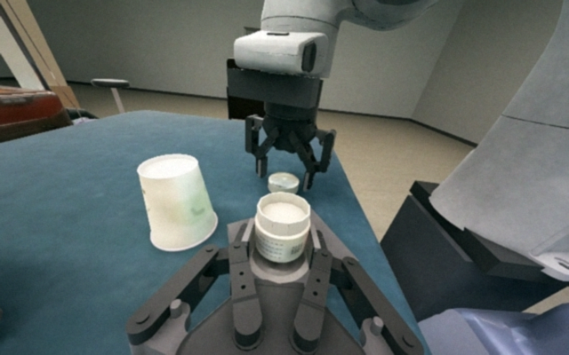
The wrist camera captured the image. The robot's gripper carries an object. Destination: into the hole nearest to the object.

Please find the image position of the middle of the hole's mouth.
[279, 248]

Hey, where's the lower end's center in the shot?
[280, 242]

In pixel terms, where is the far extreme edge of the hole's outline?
[281, 227]

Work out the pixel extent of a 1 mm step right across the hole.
1.0

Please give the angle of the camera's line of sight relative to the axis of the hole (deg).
36°

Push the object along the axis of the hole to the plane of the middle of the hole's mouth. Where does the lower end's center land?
[280, 243]

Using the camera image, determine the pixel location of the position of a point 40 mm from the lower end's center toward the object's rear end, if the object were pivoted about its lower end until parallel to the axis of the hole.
[284, 212]

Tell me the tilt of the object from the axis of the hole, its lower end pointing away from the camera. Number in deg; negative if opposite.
-6

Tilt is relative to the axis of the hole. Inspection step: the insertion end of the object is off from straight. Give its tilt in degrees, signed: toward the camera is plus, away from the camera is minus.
6°

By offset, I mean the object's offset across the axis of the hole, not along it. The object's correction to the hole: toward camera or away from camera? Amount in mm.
Toward camera, 5.6 mm.

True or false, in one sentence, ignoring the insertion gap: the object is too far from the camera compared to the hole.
True, it is too far from the camera.
